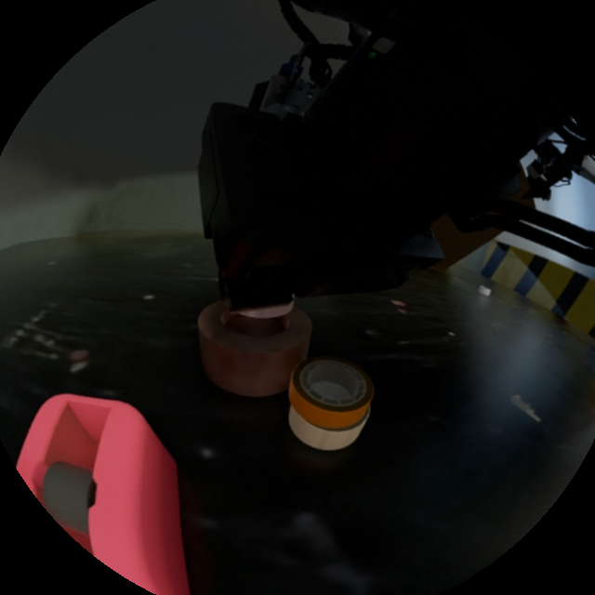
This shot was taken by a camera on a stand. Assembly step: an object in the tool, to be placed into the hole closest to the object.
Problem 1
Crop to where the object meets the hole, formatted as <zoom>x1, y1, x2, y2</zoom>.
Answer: <zoom>180, 240, 320, 380</zoom>
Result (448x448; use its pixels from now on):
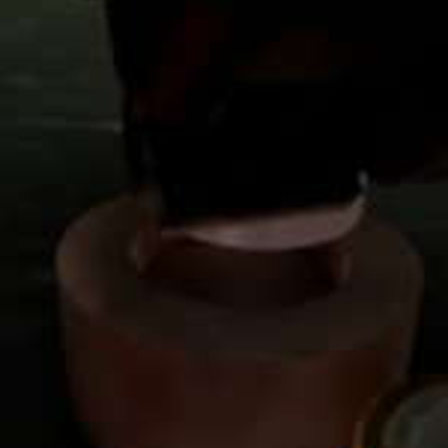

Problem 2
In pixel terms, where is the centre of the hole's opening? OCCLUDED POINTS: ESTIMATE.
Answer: [241, 249]

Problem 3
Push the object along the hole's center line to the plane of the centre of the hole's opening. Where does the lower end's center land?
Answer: [252, 243]

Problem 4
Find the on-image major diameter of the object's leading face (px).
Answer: 213

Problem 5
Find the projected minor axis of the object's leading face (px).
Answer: 85

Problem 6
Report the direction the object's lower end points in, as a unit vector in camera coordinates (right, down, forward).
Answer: [-0.12, 0.92, 0.36]

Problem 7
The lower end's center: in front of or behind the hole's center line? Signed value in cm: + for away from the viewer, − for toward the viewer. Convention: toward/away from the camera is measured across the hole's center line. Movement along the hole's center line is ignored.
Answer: 0.30

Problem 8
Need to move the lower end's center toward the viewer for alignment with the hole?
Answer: yes

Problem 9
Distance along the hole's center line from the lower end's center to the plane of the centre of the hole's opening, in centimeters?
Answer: 1.01 cm
